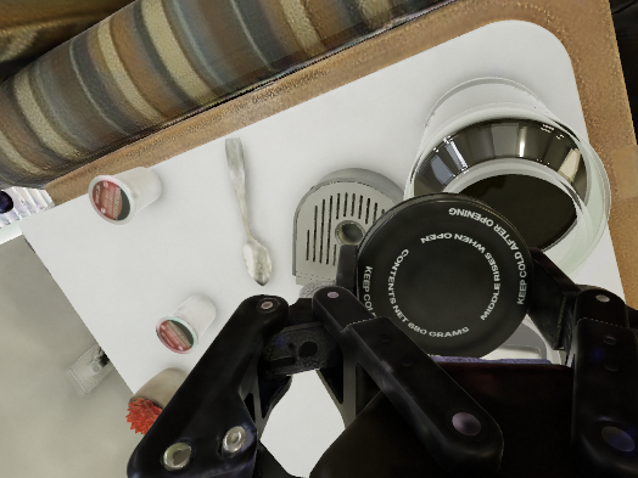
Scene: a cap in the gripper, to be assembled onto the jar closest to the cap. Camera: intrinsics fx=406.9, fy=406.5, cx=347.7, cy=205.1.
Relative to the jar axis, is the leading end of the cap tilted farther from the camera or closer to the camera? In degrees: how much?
9° farther
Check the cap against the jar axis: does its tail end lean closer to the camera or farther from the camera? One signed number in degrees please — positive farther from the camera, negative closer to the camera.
-9
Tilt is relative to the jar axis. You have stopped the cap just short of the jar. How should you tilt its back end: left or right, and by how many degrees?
Left, 14°
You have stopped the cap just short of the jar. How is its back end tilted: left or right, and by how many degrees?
Right, 14°
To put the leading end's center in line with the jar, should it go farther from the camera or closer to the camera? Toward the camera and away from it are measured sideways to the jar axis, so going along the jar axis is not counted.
closer
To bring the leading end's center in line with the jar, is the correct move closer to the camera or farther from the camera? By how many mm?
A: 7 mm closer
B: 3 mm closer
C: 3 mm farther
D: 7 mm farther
A
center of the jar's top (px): (507,241)
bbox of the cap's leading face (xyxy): [352, 192, 526, 355]
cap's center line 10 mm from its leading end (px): (444,287)
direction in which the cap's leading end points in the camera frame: [0.02, -0.20, 0.98]
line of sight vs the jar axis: 28°
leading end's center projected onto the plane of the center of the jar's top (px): (440,257)
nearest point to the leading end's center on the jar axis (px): (512,259)
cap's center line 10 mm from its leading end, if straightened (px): (437,291)
